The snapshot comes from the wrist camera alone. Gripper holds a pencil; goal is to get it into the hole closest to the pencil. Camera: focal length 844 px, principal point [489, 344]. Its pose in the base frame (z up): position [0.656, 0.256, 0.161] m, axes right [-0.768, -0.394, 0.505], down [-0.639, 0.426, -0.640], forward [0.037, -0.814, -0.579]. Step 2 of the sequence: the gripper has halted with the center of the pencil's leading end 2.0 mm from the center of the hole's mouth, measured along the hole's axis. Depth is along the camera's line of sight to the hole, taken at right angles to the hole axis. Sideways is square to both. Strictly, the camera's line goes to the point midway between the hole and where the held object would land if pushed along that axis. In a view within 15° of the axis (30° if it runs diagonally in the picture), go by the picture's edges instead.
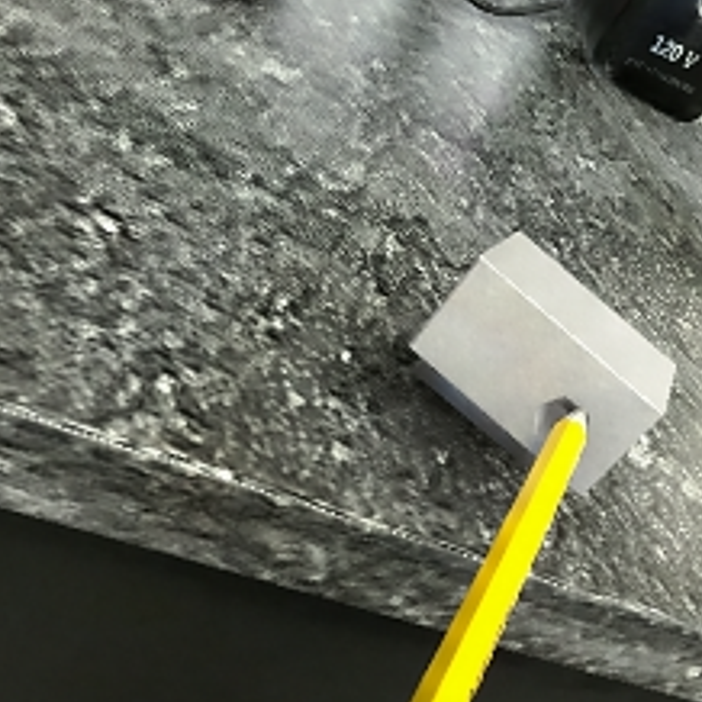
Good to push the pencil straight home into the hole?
No. Swing the pencil's tail end 9° closer to the camera, pivoting on its leading end. Shift the pencil 2.6 mm left and 6.4 mm farther from the camera. Then guide it straight in.
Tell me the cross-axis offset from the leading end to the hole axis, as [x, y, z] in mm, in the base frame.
[1.1, 1.5, -6.7]
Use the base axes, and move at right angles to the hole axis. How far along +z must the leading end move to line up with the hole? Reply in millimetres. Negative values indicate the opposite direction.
-6.7
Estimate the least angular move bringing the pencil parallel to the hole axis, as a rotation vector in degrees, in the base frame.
[9, 1, -3]
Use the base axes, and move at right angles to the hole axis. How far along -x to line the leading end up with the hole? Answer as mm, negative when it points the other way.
-1.1
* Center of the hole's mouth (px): [560, 424]
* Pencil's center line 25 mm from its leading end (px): [552, 470]
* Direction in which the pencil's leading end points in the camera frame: [0.32, -0.41, 0.85]
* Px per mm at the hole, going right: 4.4
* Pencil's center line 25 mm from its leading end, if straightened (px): [559, 454]
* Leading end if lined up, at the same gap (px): [558, 427]
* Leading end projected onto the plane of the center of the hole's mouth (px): [582, 407]
